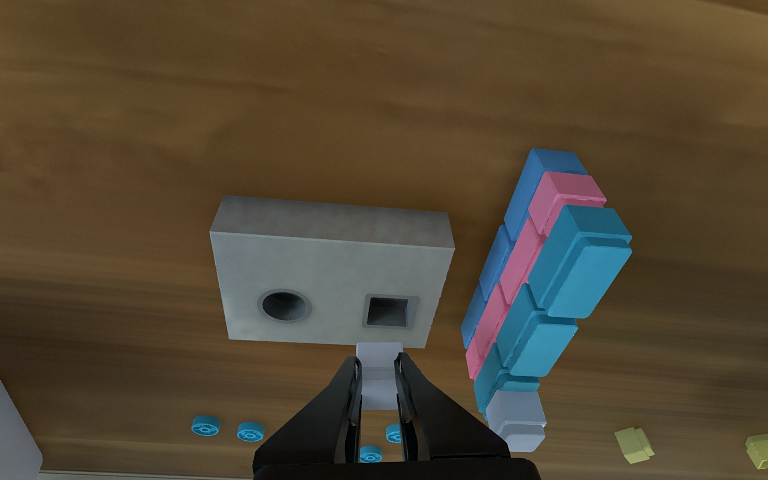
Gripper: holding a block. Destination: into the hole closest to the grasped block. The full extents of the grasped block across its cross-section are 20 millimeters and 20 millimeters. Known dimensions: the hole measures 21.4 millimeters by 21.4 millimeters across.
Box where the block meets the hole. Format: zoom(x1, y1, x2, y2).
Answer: zoom(260, 230, 460, 430)
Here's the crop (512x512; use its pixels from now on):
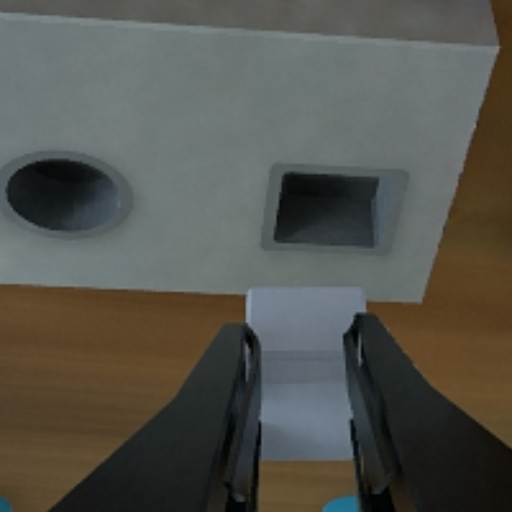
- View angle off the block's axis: 43°
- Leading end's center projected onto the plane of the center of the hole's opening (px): [302, 203]
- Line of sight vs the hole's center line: 51°
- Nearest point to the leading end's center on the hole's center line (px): [338, 338]
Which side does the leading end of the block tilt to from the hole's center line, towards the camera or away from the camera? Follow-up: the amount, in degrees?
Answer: 14° away
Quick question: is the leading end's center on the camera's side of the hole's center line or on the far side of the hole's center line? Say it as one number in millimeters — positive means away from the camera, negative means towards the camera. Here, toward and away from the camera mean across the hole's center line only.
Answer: -2.6
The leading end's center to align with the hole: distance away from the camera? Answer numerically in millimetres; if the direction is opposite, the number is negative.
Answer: 2.6
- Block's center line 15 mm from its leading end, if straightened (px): [307, 410]
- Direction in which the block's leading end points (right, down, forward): [-0.03, -0.46, 0.89]
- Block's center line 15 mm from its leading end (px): [307, 395]
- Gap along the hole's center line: 28.4 mm
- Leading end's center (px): [305, 331]
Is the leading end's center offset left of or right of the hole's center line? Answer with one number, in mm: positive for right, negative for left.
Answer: -5.8
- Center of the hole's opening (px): [332, 211]
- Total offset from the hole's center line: 6.4 mm
